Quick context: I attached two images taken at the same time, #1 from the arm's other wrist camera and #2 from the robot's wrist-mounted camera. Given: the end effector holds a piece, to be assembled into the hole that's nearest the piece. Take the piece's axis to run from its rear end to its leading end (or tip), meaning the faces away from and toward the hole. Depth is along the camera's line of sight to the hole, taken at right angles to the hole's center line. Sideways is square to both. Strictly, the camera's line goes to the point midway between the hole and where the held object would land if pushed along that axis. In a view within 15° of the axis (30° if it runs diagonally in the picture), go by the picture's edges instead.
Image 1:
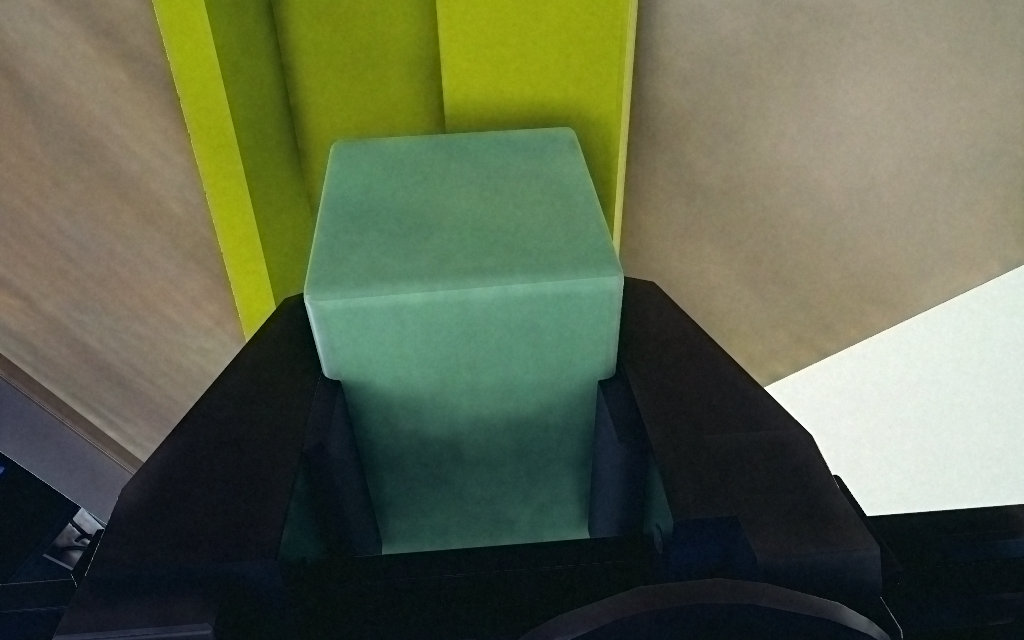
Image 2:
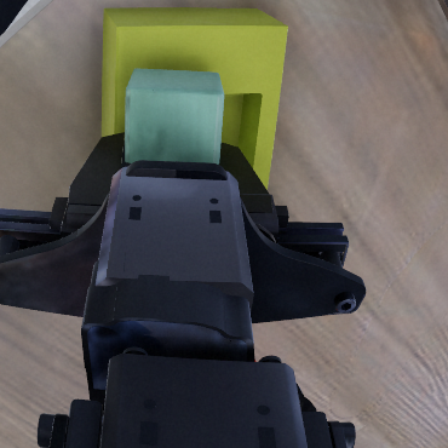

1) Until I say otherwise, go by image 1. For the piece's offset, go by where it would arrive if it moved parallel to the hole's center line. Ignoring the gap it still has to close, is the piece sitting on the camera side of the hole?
No

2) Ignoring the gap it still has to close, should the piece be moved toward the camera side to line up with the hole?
Yes

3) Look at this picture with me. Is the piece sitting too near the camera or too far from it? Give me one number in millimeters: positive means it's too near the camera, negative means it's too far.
-1.0 mm

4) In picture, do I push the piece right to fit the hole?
No

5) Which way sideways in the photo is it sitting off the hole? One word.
right

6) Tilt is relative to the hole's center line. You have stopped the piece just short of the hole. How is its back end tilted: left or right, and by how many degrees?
Right, 16°

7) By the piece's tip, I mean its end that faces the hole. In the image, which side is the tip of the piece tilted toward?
Left
